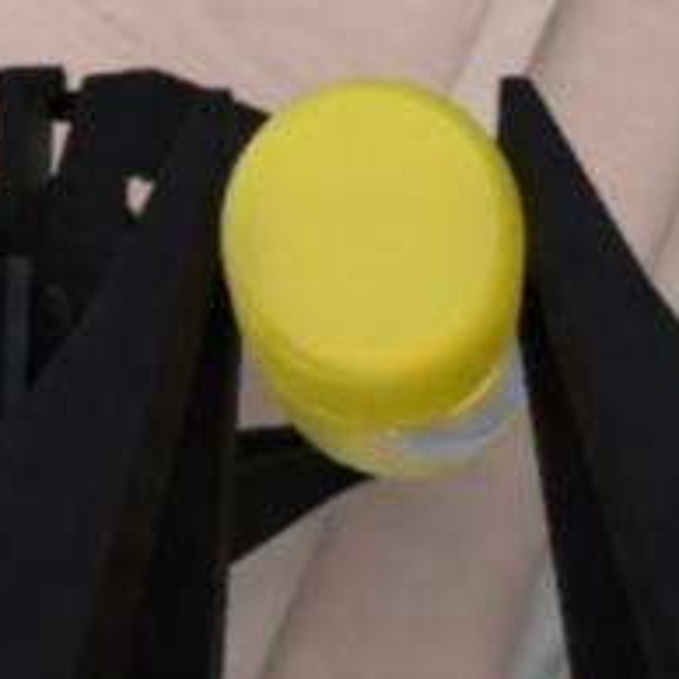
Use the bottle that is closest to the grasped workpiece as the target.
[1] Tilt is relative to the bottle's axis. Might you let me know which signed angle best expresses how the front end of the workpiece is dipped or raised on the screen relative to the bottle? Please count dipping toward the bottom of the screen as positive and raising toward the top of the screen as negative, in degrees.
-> +18°

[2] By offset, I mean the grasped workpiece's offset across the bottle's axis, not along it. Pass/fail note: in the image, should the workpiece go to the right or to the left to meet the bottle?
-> To the right

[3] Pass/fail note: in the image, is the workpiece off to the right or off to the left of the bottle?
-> Off to the left

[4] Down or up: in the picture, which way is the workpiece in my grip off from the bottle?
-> up
